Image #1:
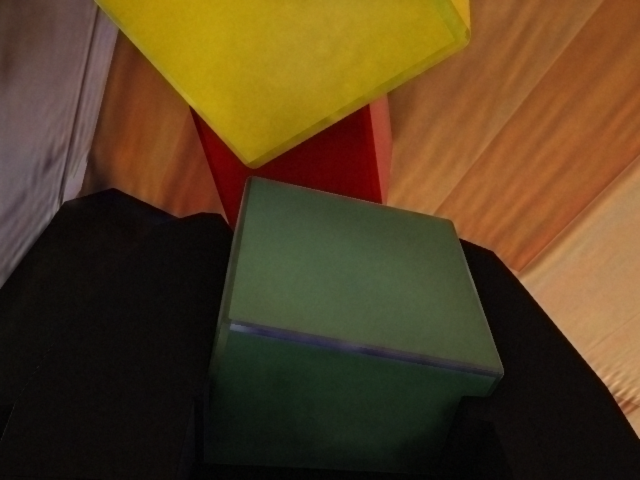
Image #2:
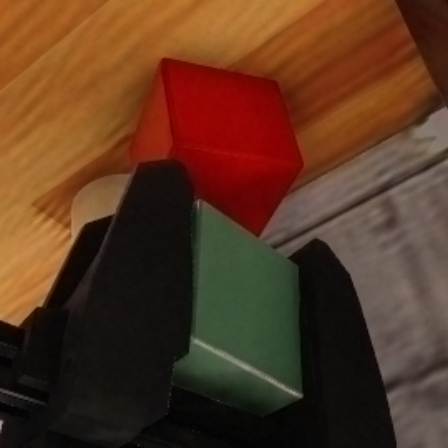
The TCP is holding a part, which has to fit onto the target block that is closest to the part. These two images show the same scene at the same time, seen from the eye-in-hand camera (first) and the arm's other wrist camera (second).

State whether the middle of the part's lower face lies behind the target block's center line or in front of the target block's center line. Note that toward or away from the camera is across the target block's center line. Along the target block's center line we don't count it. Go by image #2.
In front
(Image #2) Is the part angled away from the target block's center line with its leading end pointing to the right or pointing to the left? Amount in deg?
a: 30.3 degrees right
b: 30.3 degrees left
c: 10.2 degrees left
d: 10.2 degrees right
d
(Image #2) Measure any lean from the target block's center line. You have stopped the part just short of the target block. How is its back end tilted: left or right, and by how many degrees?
Left, 10.2°
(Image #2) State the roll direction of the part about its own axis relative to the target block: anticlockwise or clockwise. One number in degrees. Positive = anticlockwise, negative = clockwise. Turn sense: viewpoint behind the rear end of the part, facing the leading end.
-24.2
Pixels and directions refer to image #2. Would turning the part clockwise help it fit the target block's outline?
No.
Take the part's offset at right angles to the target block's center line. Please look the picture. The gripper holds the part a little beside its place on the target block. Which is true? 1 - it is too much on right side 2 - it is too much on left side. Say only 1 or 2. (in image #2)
2
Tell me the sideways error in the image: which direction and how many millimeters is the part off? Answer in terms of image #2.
Left, 5.9 mm
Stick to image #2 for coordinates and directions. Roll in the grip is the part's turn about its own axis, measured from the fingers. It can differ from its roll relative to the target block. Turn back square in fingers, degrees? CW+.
-8.6°
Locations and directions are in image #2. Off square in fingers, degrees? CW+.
+8.6°
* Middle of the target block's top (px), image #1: (290, 172)
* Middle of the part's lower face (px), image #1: (325, 277)
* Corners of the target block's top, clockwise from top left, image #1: (184, 103), (365, 87), (385, 233), (231, 239)
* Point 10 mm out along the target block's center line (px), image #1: (279, 207)
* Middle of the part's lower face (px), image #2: (201, 268)
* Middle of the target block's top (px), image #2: (218, 203)
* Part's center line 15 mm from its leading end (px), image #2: (198, 333)
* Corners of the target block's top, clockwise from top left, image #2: (175, 143), (307, 166), (252, 251), (136, 237)
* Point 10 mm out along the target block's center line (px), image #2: (225, 237)
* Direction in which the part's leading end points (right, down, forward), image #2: [0.07, -0.83, 0.56]
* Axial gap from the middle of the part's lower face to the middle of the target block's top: 22.6 mm
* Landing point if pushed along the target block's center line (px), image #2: (187, 185)
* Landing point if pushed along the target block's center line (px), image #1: (343, 188)
